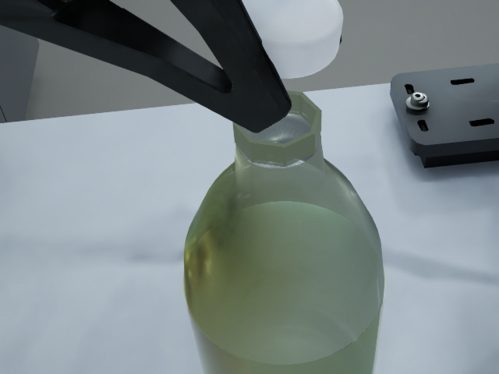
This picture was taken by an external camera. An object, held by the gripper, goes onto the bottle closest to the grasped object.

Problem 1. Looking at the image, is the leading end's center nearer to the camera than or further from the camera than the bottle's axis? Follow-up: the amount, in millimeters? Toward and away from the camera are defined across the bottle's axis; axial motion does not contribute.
7.4 mm further

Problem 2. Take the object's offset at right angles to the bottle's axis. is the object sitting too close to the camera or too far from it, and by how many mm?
too far from the camera, 7.4 mm

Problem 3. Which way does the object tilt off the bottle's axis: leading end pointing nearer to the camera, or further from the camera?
further

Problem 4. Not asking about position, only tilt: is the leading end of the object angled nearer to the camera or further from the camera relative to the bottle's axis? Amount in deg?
3 degrees further

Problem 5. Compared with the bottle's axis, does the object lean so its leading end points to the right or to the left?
left

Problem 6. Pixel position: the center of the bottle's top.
(277, 116)

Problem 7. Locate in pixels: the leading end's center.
(281, 43)

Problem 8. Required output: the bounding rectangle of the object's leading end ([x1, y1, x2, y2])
[225, 10, 338, 80]

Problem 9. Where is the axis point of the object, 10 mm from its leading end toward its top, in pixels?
(284, 13)

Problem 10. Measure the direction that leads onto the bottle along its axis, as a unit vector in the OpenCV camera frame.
[0.06, 0.68, 0.73]

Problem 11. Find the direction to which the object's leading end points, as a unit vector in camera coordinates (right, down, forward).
[-0.03, 0.65, 0.76]

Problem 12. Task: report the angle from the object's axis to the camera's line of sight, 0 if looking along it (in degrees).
52

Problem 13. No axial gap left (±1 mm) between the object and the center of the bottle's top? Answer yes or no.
no

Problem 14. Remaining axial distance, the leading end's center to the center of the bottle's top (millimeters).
20.2 mm

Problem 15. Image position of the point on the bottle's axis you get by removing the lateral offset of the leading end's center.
(275, 60)

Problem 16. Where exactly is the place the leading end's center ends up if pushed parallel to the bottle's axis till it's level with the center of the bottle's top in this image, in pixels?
(283, 99)
